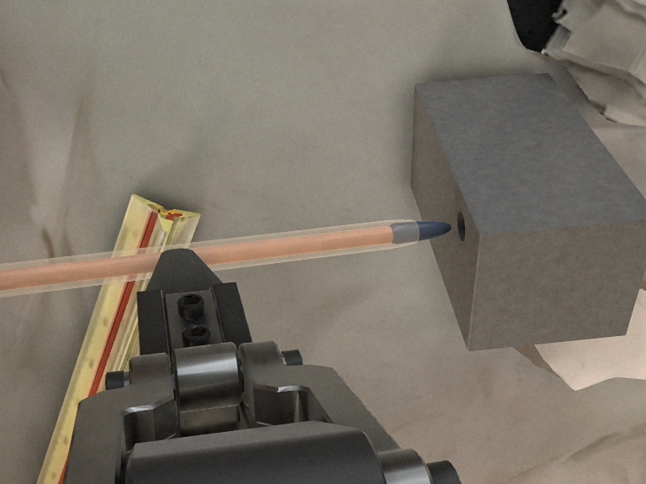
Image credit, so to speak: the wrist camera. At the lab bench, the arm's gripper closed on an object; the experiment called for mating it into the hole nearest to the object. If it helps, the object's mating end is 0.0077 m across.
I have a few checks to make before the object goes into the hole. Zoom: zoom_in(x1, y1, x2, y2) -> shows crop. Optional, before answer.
zoom_in(330, 140, 480, 290)
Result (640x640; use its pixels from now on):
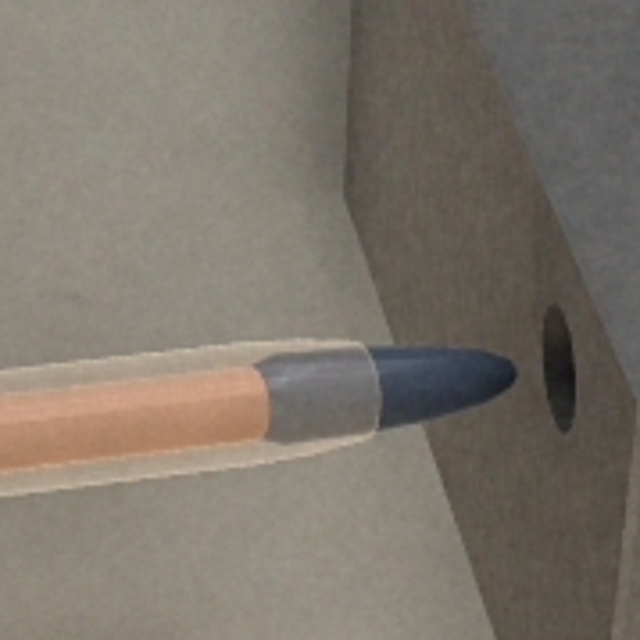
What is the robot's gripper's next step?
Tilt the object's back end 14 deg farther from the camera, pivoting on its leading end. Move the object 3.0 mm closer to the camera. Then push it straight in.
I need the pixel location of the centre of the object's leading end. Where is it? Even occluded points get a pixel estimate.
(514, 372)
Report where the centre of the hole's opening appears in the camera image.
(558, 368)
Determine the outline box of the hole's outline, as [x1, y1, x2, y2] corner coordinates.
[542, 301, 576, 434]
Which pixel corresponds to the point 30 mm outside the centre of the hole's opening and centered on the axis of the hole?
(99, 411)
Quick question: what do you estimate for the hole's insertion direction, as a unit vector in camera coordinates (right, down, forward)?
[0.99, -0.09, 0.05]
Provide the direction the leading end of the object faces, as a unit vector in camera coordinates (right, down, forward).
[0.95, -0.11, 0.29]
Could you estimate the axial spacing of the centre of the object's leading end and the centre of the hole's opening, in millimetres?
2.2
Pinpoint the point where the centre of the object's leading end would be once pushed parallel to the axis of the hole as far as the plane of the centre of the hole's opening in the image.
(547, 369)
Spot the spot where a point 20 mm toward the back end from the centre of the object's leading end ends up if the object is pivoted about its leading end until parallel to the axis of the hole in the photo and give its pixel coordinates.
(213, 400)
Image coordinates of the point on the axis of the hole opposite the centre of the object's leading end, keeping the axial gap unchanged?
(525, 371)
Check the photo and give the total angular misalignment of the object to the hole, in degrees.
14
